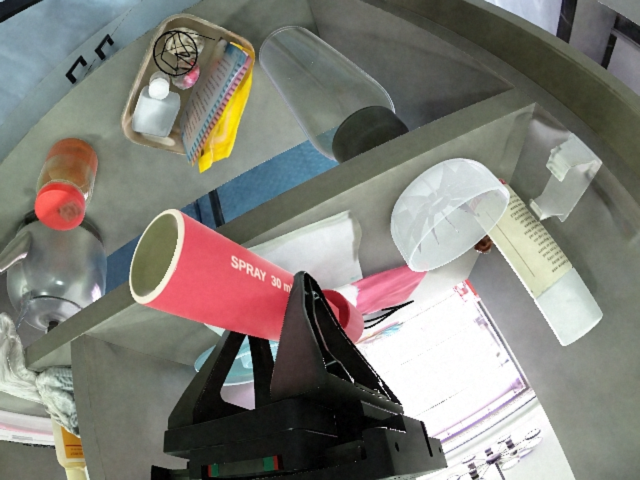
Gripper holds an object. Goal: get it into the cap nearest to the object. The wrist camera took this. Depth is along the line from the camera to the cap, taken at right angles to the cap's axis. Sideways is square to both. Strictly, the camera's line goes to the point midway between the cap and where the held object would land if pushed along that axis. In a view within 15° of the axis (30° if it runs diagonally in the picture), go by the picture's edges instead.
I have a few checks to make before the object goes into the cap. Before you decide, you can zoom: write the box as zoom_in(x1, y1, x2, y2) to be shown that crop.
zoom_in(270, 220, 470, 420)
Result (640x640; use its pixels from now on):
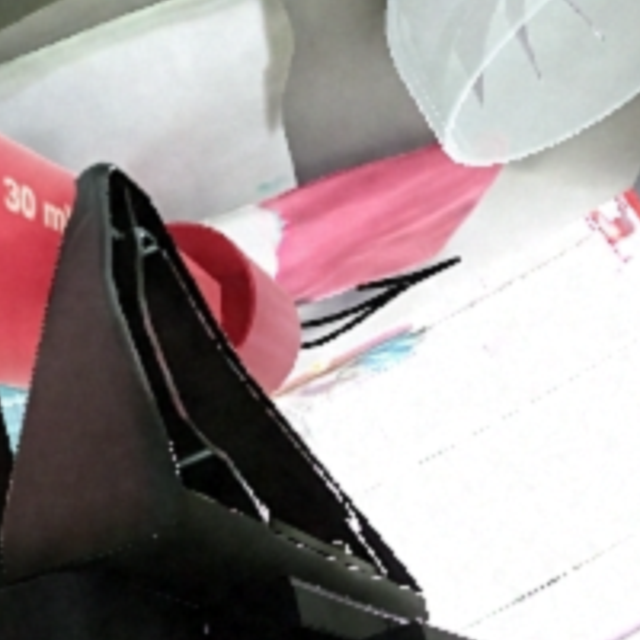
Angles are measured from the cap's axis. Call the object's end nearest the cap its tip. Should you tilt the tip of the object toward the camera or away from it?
away
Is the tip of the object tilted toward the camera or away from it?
toward
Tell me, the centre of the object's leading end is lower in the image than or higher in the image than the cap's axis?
lower
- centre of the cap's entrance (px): (172, 304)
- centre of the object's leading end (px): (159, 322)
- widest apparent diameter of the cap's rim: 162 px
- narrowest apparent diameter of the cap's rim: 147 px
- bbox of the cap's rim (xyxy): [98, 226, 251, 384]
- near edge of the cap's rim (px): (240, 341)
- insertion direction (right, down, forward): [0.38, 0.43, 0.82]
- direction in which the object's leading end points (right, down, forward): [0.50, 0.39, 0.77]
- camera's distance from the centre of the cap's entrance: 19.5 cm
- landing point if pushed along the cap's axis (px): (165, 325)
